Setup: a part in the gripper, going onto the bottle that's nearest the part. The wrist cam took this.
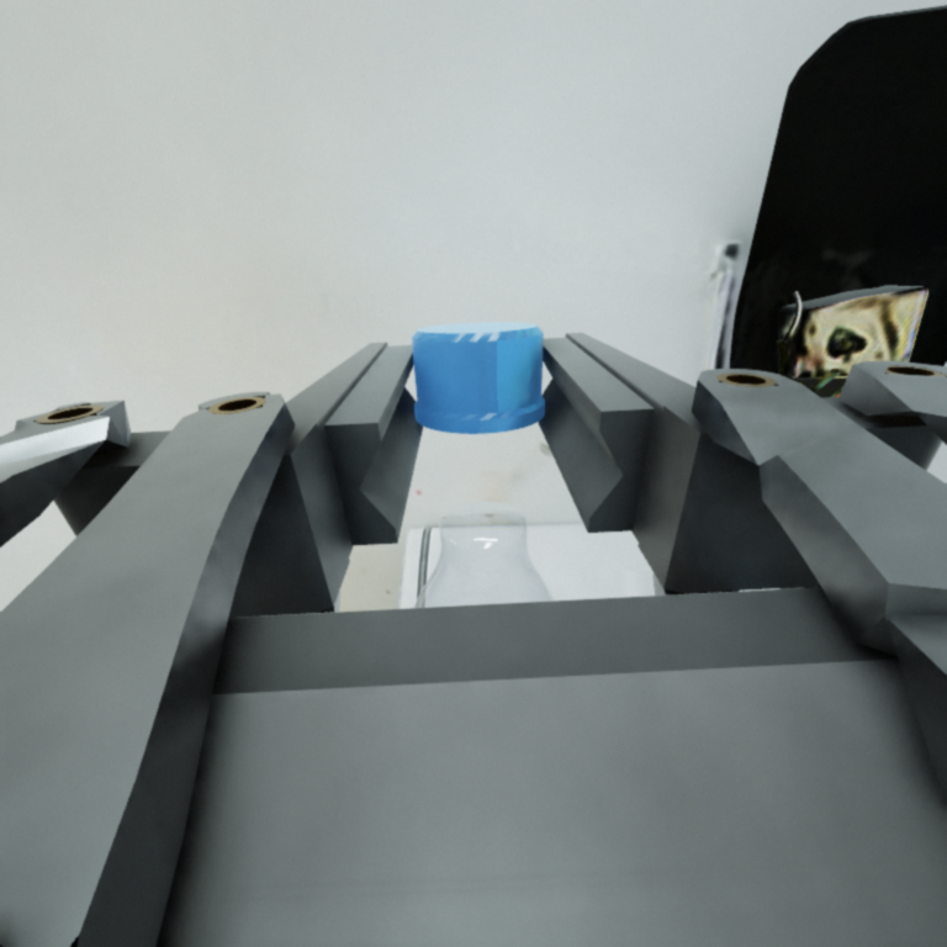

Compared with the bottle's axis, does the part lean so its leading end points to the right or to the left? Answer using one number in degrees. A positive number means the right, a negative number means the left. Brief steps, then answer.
Leading end at (479, 413)
20 mm back along its center line: (477, 330)
If it were straight, that would be at (477, 330)
The difference has a component of 0.1 px to the left
At about 4.25 px/mm, that's 0.1 / 4.25 = 0.0 mm
Its tail end leans asin(0.0 / 20) = 0° that way
Final answer: 0
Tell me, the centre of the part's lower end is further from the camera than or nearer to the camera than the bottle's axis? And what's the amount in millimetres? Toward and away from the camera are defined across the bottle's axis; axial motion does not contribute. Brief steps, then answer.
Leading end at (479, 413), bottle at (483, 522)
Gap along the axis ≈ 33.9 mm
Pushed straight on, it lands at (483, 526)
Its miss has a component of 4.3 px nearer to the camera
Scale that way ≈ 1.82 px/mm
Offset = 4.3 / 1.82 = 2.4 mm
Final answer: Nearer, 2.4 mm
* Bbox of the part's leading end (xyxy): [415, 397, 544, 434]
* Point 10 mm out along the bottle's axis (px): (482, 492)
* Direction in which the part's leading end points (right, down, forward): [0.04, 0.91, 0.41]
